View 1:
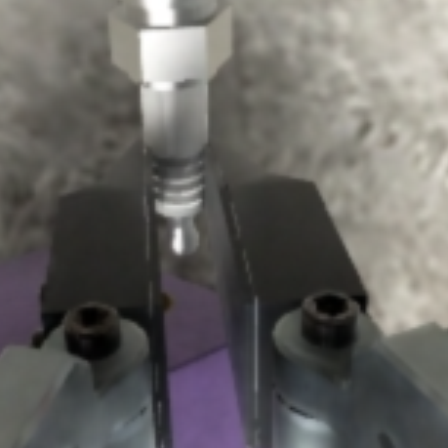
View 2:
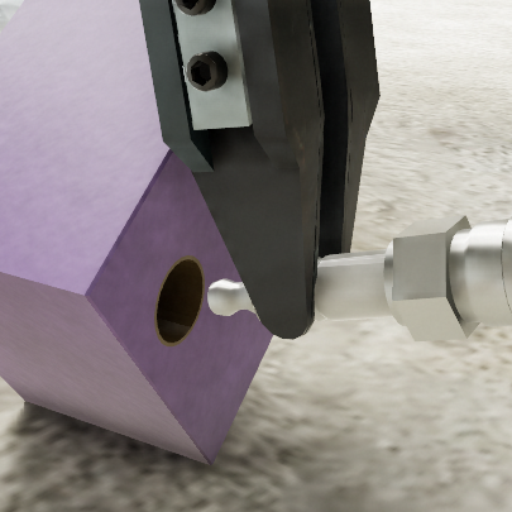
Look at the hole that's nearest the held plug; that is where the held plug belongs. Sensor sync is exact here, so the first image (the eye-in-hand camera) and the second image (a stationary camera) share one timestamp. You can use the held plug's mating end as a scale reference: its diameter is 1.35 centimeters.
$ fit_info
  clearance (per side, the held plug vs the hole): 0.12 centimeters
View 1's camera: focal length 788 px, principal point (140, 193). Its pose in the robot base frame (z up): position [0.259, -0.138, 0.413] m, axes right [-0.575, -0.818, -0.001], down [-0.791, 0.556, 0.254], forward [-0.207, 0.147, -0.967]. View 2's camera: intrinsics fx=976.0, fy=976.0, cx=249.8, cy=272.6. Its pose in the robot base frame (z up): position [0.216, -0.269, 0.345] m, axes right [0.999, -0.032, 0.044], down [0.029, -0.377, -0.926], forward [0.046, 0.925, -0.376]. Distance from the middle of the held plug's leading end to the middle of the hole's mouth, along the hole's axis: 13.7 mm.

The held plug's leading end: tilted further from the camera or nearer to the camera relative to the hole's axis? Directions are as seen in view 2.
Further
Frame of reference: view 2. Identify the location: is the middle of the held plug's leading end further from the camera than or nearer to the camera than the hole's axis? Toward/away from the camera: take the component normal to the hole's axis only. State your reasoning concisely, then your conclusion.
View 2: leading end at (217, 298), hole at (180, 301)
View 1: leading end at (181, 245), hole at (130, 304)
Let g be the gap along the axis, d the offset away from view 2's camera, and s the offset downward in view 2
s ≈ -2.2 mm
In view 2 it looks 5.8 mm out along the axis: 0.88 g + 0.48 d = 5.8
In view 1 it looks 10.1 mm across the axis (right is positive): -0.87 d + 0.5 s = 10.1
Solving: g = 13.6 mm, d = -12.9 mm
=> Nearer
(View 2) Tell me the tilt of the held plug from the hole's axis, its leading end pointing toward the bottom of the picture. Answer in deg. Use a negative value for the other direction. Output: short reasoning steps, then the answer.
Leading end at (217, 298)
50 mm back along its center line: (506, 272)
If it were straight, that would be at (509, 374)
The difference has a component of 95.8 px toward the top of the picture
At about 6.9 px/mm, that's 95.8 / 6.9 = 13.9 mm
Its back end leans asin(13.9 / 50) = 16° that way, so its leading end points toward the bottom of the picture
=> 16
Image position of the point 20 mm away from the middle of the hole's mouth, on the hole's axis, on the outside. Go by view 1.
(121, 205)
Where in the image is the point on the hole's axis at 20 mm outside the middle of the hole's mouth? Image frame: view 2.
(275, 326)
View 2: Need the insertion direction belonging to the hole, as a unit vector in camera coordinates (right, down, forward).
[-0.88, -0.22, 0.43]
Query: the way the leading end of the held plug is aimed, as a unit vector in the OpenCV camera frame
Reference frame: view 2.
[-0.84, 0.09, 0.53]
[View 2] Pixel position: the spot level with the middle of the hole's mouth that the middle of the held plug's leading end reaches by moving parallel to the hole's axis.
(149, 280)
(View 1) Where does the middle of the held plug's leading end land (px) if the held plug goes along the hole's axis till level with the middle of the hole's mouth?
(186, 317)
